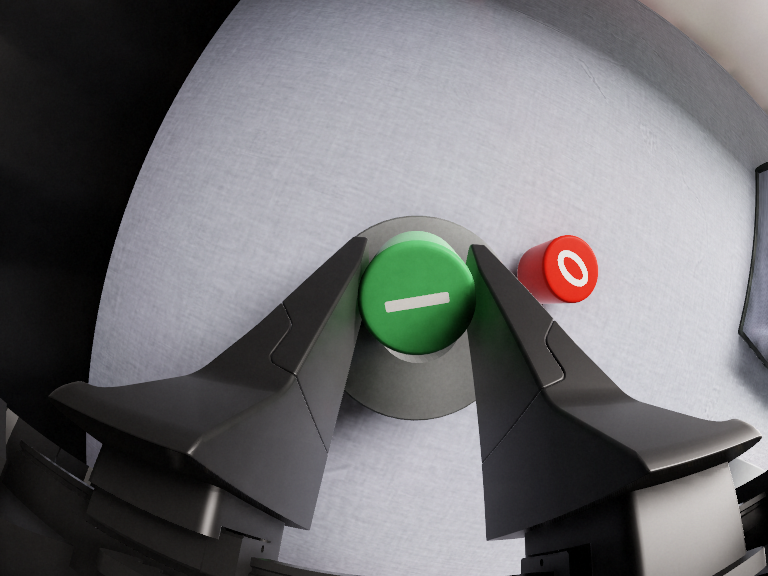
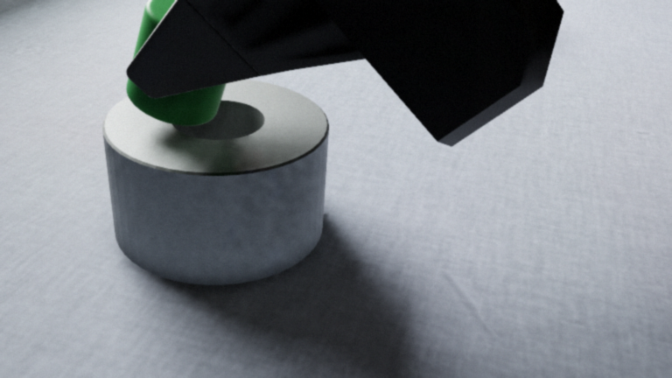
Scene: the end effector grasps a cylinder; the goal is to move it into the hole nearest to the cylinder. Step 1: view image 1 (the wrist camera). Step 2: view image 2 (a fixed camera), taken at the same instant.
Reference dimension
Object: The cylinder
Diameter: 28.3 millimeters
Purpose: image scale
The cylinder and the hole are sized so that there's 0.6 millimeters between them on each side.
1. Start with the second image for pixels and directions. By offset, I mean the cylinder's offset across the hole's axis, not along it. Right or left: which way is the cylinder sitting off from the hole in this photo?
left
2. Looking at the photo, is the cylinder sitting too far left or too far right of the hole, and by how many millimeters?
Too far left, 14.2 mm
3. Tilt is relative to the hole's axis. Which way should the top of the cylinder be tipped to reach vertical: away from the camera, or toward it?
away
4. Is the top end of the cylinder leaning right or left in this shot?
Right.
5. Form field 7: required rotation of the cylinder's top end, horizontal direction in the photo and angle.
Left, 16°
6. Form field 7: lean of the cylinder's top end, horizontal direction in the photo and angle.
Right, 16°
